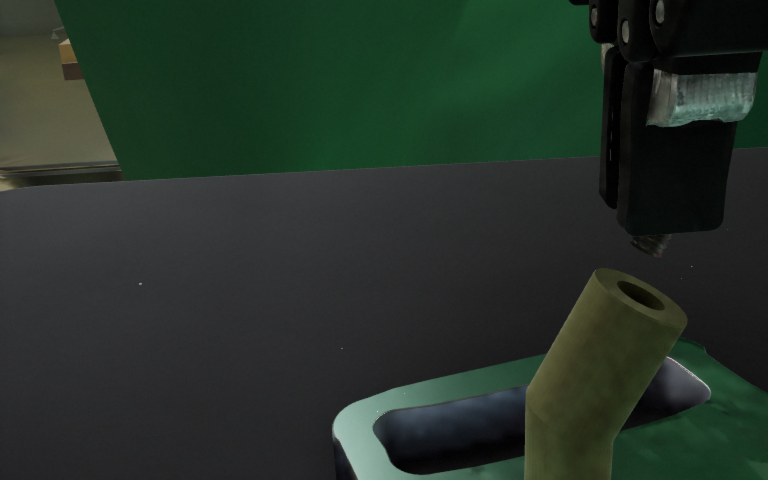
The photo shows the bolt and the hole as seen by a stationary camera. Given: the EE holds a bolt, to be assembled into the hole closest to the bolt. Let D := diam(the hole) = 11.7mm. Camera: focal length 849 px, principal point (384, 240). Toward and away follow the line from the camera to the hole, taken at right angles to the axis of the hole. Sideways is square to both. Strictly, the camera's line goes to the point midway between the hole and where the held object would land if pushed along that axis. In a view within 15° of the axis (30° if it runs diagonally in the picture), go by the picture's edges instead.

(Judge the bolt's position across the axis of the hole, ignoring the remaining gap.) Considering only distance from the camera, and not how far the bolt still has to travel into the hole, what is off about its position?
It is too far from the camera
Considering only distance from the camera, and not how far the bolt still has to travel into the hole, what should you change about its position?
Move it closer to the camera
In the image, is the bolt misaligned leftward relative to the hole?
Yes
